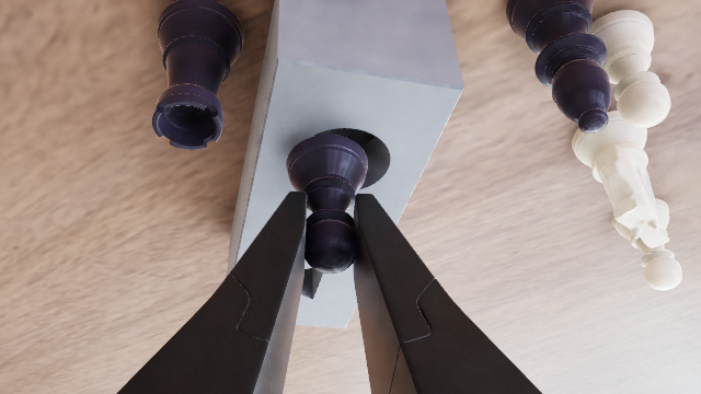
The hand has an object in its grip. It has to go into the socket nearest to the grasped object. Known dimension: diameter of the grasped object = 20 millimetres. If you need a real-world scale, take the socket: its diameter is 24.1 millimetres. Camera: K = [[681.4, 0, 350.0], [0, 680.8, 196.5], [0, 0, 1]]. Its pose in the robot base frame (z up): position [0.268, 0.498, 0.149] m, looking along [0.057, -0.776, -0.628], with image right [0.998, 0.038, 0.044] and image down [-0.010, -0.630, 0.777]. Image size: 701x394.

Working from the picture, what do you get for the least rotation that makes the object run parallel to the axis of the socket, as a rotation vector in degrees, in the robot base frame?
[4, 0, 0]

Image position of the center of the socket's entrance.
(342, 162)

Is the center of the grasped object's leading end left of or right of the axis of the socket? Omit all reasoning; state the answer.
Left

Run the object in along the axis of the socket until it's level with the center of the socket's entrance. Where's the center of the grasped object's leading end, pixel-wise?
(326, 153)

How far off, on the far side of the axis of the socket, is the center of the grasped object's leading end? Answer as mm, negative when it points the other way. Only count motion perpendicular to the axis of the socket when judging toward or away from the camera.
-3

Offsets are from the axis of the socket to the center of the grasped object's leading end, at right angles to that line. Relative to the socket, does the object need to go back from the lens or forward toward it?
Back from the lens, 3 mm.

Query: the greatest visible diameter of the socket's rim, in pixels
96 px

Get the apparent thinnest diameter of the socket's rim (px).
64 px

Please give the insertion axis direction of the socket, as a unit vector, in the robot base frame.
[0.00, 0.00, -1.00]

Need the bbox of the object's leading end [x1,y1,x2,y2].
[286, 133, 368, 192]

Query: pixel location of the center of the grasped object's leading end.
(327, 164)

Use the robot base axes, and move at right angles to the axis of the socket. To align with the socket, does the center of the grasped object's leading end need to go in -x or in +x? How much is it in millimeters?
+x, 4 mm

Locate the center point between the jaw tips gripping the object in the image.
(335, 201)

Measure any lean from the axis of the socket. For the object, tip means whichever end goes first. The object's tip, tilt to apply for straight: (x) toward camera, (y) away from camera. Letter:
x

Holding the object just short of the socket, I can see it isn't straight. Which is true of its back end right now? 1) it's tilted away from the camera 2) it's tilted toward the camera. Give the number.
2

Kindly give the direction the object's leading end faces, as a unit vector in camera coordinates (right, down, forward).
[-0.05, -0.73, 0.68]

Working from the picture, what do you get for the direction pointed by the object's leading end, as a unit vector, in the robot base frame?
[0.00, -0.07, -1.00]

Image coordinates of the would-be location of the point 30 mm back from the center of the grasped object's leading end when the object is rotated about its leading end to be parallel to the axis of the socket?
(330, 267)

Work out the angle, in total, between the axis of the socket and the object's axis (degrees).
3.8 degrees
